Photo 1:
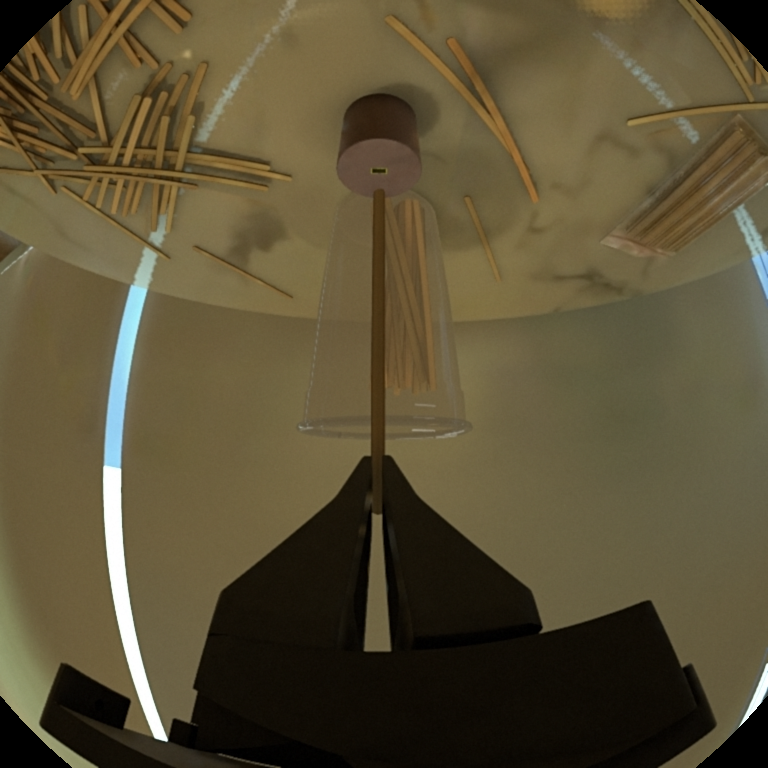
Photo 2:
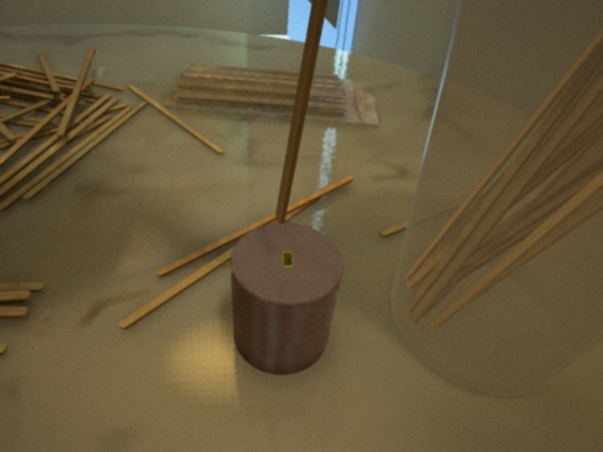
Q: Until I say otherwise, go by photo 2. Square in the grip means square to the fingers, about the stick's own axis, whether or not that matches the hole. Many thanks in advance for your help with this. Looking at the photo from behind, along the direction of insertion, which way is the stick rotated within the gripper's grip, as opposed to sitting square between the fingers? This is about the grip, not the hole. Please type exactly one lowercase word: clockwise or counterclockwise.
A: counterclockwise
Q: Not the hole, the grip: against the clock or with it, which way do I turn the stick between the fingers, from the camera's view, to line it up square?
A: with
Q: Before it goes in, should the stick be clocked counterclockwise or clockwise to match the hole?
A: clockwise
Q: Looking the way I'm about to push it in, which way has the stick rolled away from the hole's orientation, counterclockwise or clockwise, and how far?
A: Counterclockwise, 21.1°.
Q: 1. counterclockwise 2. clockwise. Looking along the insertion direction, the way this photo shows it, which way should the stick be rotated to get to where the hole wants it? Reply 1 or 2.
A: 2
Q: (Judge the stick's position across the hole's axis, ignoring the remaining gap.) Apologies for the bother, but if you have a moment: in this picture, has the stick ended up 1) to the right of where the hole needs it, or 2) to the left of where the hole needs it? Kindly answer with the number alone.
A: 2
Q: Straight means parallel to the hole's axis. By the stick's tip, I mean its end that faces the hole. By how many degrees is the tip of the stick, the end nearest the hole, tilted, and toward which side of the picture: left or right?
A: 5.2° to the left
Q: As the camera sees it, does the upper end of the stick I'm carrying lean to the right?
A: Yes
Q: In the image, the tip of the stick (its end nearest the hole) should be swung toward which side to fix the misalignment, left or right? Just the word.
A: right
